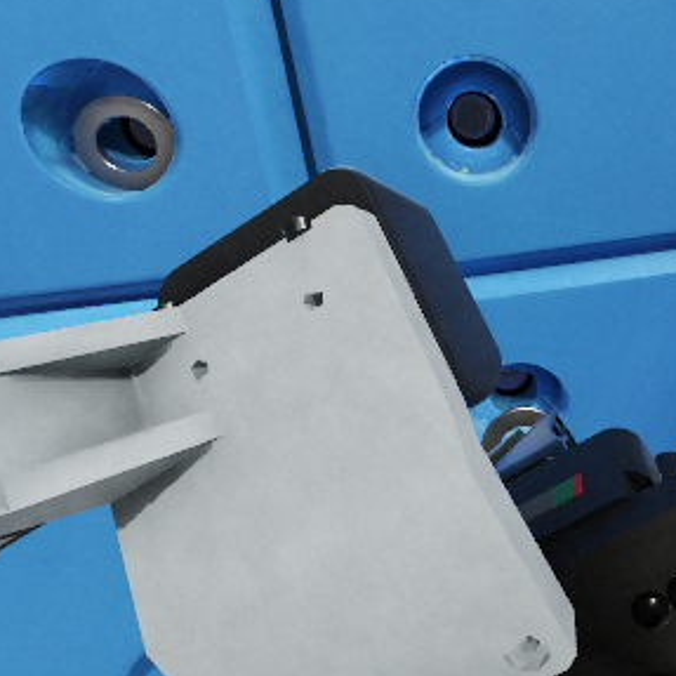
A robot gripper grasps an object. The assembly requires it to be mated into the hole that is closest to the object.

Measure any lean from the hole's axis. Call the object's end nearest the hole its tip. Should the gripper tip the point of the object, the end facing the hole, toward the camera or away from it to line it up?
Toward the camera
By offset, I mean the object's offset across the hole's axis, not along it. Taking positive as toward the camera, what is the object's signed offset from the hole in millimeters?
-1.7 mm
